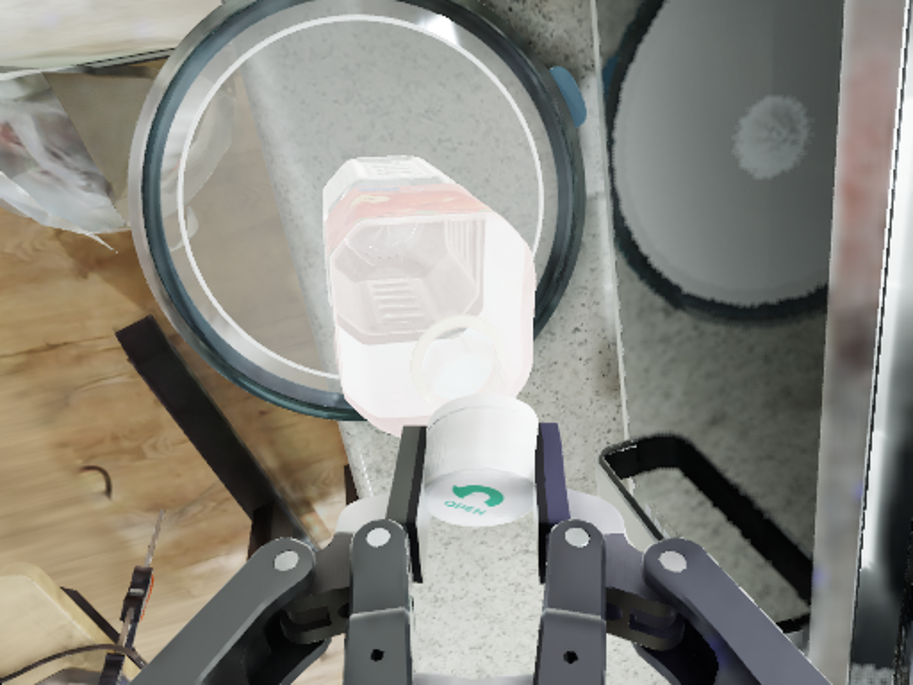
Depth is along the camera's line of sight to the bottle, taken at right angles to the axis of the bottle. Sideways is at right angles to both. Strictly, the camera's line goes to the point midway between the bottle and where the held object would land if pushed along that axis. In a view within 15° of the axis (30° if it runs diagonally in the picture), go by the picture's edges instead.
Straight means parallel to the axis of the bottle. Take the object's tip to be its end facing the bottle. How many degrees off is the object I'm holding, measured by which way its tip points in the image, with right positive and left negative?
21°

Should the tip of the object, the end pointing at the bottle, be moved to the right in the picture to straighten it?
No

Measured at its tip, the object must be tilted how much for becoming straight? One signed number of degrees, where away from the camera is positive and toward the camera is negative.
+20°

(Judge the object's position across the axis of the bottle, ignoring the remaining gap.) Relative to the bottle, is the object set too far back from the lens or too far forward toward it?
Too far back from the lens, 2.8 mm.

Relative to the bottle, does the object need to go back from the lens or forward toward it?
Forward toward the lens, 2.8 mm.
